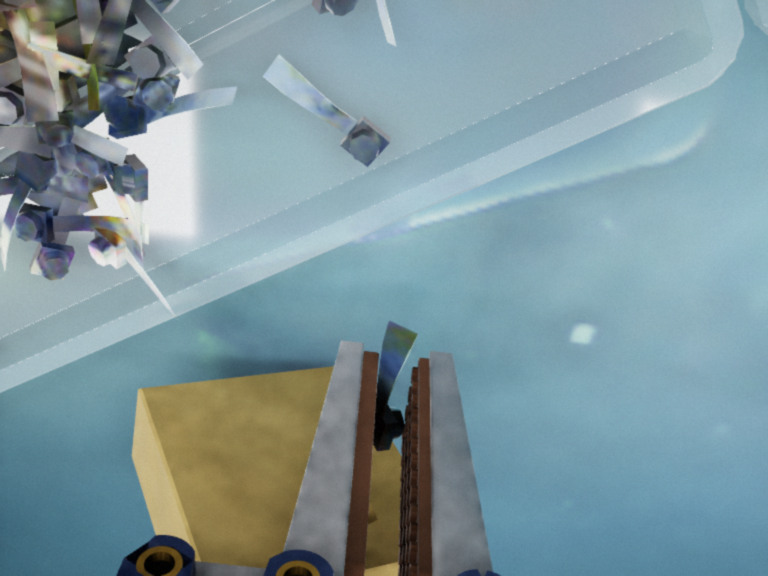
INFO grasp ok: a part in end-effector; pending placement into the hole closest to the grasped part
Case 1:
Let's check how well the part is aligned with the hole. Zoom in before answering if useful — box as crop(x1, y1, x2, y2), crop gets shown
crop(140, 236, 480, 576)
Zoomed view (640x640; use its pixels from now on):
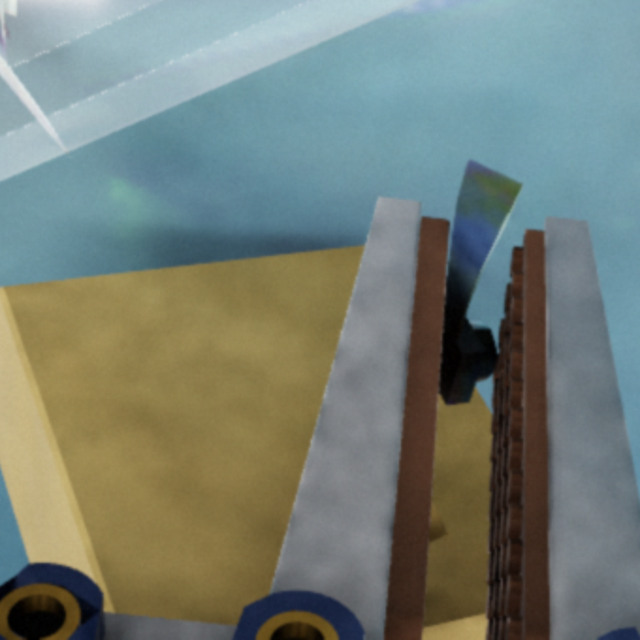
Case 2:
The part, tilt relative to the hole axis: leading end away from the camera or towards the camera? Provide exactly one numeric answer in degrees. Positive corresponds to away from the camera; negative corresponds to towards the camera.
2
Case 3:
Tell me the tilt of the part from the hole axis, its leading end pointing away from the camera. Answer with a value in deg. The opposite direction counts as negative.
2
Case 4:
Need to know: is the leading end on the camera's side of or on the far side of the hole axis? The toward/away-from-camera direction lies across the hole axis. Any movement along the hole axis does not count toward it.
far side
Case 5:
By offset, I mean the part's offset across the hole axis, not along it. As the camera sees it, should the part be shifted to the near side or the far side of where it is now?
the near side
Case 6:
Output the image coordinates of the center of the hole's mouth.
(382, 506)
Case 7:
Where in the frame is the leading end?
(454, 378)
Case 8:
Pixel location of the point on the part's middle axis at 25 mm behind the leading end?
(507, 201)
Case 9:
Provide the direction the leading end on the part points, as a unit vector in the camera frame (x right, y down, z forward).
[-0.21, 0.80, 0.56]
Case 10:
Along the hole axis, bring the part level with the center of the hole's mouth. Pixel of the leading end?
(422, 485)
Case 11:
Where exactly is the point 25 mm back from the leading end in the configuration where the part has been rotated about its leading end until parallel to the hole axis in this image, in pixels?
(507, 196)
